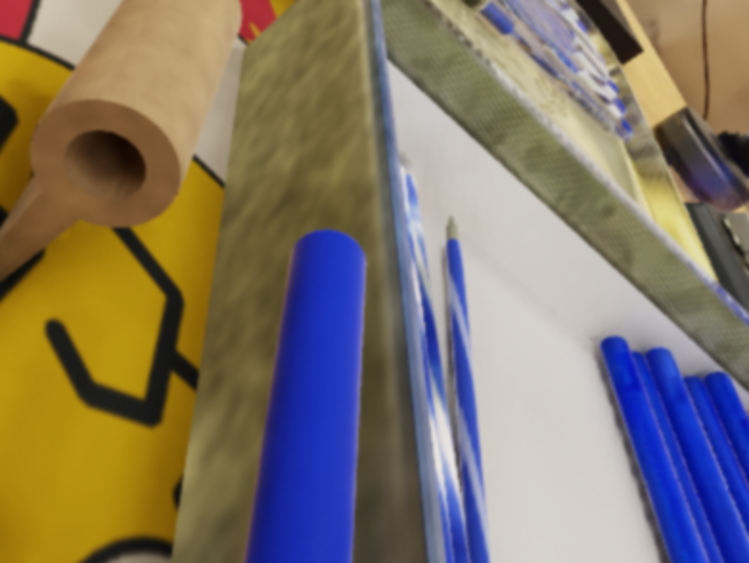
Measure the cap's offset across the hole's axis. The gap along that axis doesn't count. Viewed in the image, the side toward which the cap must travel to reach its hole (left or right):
Left

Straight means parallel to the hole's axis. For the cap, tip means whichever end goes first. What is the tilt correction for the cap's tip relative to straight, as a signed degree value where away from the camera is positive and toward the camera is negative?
+3°

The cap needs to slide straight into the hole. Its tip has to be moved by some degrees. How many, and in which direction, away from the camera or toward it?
3 degrees, away from the camera.

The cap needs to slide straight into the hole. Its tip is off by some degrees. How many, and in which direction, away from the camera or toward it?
3 degrees, toward the camera.
